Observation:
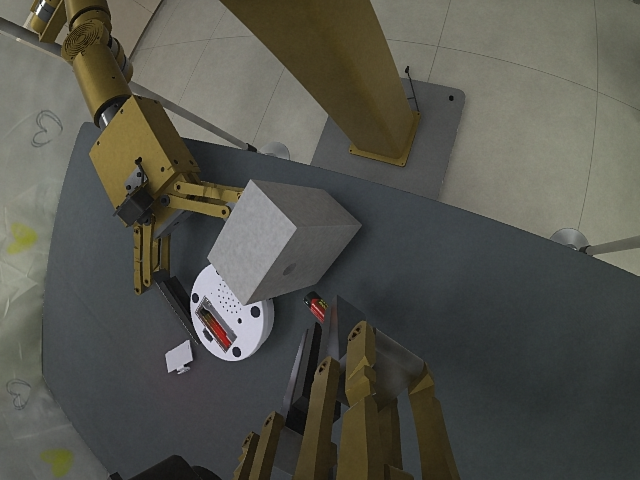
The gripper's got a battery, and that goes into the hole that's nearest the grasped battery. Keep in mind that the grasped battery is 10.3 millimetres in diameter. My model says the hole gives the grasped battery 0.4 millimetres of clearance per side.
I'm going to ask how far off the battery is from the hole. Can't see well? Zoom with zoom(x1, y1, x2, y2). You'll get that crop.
zoom(230, 220, 330, 320)
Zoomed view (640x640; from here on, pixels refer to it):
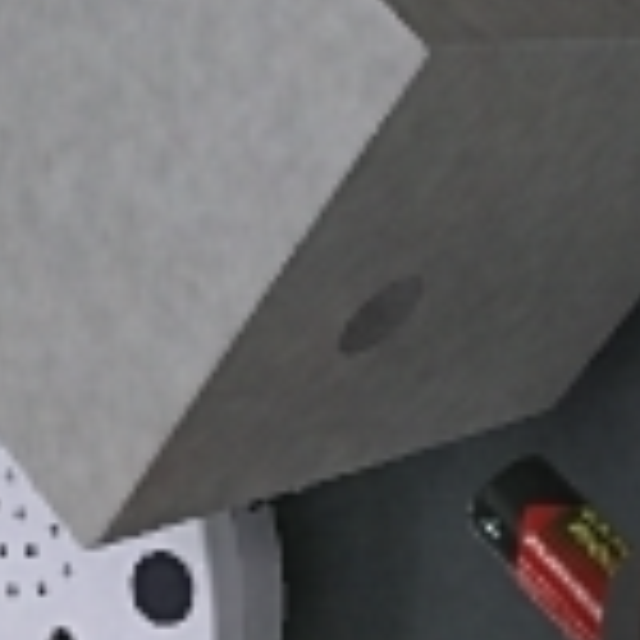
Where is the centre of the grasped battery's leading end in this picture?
[501, 483]
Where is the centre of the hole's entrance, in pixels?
[381, 315]
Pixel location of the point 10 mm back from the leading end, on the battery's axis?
[565, 553]
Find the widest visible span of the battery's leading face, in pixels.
104 px
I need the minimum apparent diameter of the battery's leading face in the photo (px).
43 px
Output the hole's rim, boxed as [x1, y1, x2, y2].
[337, 275, 425, 355]
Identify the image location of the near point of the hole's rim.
[368, 300]
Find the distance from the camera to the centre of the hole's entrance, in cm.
20.7 cm
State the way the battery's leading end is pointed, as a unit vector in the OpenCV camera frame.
[-0.63, -0.59, 0.50]
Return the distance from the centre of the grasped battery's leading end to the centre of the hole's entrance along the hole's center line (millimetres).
20.1 mm
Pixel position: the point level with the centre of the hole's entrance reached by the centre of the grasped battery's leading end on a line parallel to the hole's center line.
[373, 340]
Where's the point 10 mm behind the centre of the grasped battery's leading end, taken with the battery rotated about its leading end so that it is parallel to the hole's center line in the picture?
[568, 557]
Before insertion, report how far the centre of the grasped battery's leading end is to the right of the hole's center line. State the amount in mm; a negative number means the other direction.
-2.2
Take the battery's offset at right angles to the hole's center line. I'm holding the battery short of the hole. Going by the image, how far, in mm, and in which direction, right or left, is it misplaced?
2.2 mm, left
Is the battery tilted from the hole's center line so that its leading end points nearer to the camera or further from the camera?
Further
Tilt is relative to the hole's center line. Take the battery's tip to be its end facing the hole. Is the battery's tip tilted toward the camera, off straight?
No.
